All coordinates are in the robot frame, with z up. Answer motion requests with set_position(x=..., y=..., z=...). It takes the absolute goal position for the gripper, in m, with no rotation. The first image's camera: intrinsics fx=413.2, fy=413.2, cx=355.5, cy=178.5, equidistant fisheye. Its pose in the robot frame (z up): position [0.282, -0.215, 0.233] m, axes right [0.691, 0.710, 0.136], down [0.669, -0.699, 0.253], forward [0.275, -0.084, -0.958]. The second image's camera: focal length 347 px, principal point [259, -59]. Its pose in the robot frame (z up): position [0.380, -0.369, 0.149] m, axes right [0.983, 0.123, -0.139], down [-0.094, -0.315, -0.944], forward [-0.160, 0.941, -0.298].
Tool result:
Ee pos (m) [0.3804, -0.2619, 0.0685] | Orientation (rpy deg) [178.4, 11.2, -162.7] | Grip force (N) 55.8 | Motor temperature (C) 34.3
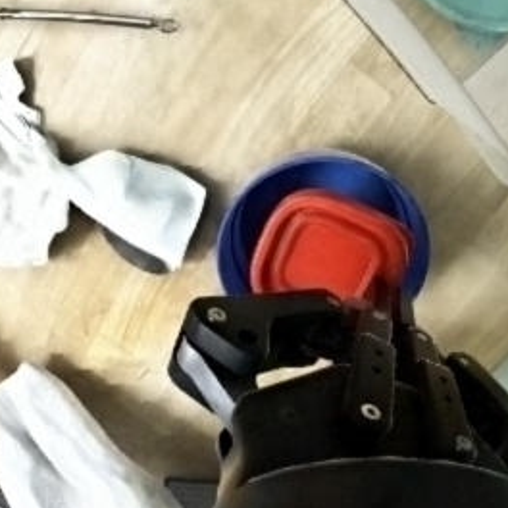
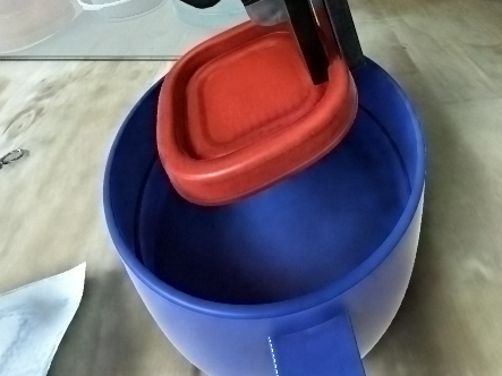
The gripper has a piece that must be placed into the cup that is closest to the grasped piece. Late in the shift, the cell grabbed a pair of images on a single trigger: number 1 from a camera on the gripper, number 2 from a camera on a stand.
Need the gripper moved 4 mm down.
set_position(x=0.3804, y=-0.2619, z=0.0645)

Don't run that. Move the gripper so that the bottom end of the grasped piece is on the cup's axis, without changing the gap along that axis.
set_position(x=0.3812, y=-0.2671, z=0.0685)

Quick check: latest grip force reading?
55.8 N
